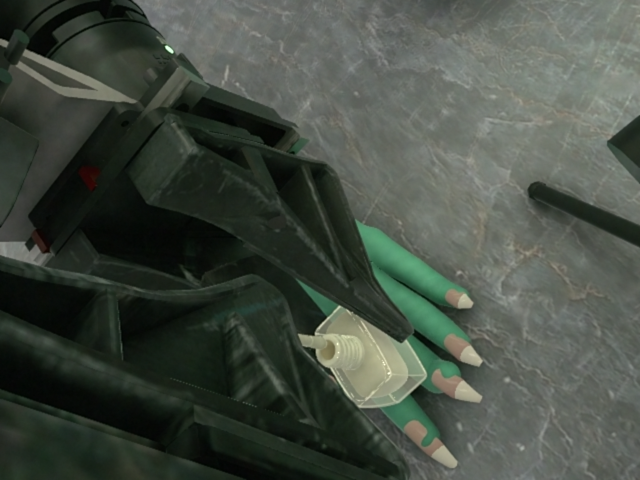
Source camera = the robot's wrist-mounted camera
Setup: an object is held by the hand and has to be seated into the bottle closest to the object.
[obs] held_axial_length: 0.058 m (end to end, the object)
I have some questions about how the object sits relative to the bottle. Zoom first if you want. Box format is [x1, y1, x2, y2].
[270, 280, 370, 380]
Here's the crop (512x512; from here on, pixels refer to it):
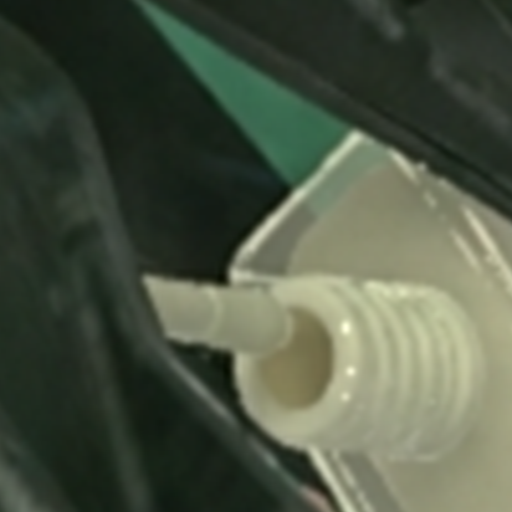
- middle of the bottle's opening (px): (293, 358)
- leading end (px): (282, 326)
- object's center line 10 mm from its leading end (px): (195, 313)
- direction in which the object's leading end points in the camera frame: [0.57, 0.23, 0.79]
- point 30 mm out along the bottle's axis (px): (6, 310)
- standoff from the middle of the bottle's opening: 1 mm
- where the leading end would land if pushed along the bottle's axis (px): (294, 329)
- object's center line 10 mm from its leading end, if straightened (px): (193, 310)
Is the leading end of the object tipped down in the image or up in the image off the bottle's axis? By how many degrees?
1 degree up
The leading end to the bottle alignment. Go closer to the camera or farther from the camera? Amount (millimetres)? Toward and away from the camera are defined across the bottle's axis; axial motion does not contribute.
0 mm
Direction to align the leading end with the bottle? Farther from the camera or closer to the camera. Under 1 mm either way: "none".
none
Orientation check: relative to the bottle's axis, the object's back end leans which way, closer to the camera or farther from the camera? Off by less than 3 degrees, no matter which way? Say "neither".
neither
